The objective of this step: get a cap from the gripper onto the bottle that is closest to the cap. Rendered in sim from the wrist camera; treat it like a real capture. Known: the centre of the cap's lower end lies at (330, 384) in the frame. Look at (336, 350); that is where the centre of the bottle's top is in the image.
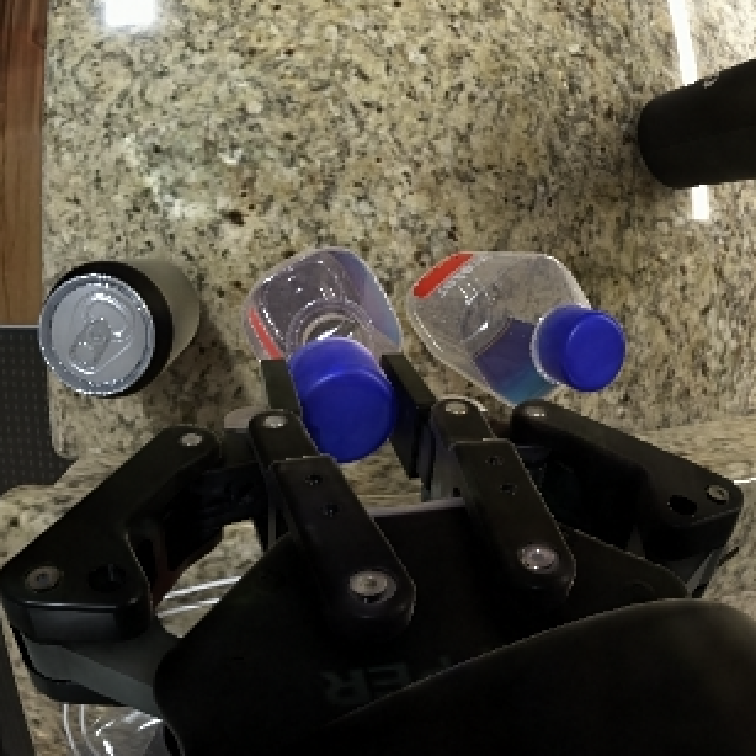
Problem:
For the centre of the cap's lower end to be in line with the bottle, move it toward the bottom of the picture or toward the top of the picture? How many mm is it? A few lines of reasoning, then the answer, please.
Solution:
Leading end at (330, 384), bottle at (336, 350)
Gap along the axis ≈ 21.5 mm
Pushed straight on, it lands at (324, 369)
Its miss has a component of 18.8 px toward the bottom of the picture
Scale that way ≈ 2.94 px/mm
Offset = 18.8 / 2.94 = 6.4 mm
Final answer: 6.4 mm up

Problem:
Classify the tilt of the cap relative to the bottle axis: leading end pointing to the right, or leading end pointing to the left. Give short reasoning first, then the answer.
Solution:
Leading end at (330, 384)
20 mm back along its center line: (343, 414)
If it were straight, that would be at (337, 401)
The difference has a component of 6.6 px to the right
At about 3.71 px/mm, that's 6.6 / 3.71 = 1.8 mm
Its rear end leans asin(1.8 / 20) = 5° that way, so its leading end points to the left
Final answer: left

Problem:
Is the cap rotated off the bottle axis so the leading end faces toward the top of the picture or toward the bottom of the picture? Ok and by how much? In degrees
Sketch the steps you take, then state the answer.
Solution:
Leading end at (330, 384)
20 mm back along its center line: (343, 414)
If it were straight, that would be at (337, 401)
The difference has a component of 14.2 px toward the bottom of the picture
At about 3.61 px/mm, that's 14.2 / 3.61 = 3.9 mm
Its rear end leans asin(3.9 / 20) = 11° that way, so its leading end points toward the top of the picture
Final answer: 11 deg up

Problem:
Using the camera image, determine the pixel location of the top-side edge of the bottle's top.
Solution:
(337, 312)

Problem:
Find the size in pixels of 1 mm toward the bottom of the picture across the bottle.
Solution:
3.0

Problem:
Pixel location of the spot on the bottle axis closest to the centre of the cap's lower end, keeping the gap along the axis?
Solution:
(344, 363)
